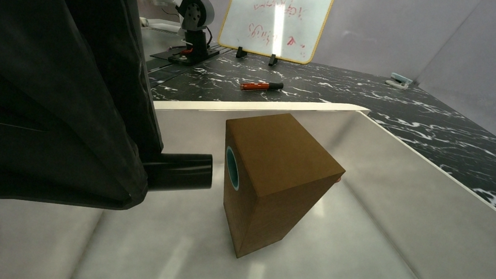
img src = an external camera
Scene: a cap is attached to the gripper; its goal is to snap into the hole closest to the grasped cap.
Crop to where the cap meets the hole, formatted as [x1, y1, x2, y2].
[130, 119, 290, 279]
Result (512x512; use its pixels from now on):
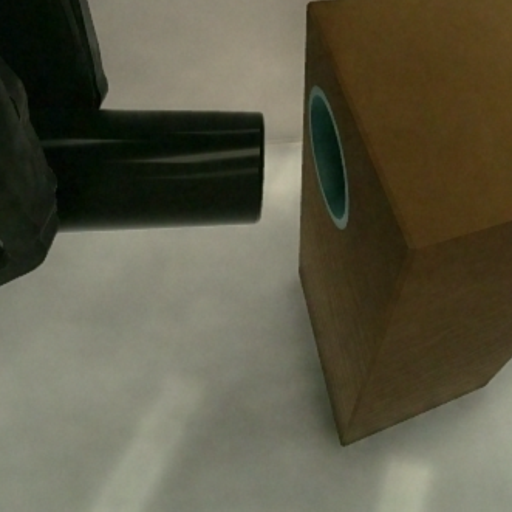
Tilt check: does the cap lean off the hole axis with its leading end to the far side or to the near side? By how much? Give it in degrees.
2° to the near side
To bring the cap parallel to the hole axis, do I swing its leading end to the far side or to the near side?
Far side
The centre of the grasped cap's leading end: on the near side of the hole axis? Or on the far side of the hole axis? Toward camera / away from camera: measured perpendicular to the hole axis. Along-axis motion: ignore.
Near side
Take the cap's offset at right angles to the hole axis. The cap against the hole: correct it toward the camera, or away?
away
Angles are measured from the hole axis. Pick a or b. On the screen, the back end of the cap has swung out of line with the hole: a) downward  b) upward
b
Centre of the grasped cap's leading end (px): (262, 166)
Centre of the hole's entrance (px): (326, 156)
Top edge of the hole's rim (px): (314, 95)
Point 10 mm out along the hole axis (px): (261, 170)
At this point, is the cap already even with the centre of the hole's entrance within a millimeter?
No
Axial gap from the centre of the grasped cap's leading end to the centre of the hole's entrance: 10 mm
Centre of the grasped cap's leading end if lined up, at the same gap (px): (261, 170)
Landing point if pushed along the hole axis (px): (330, 152)
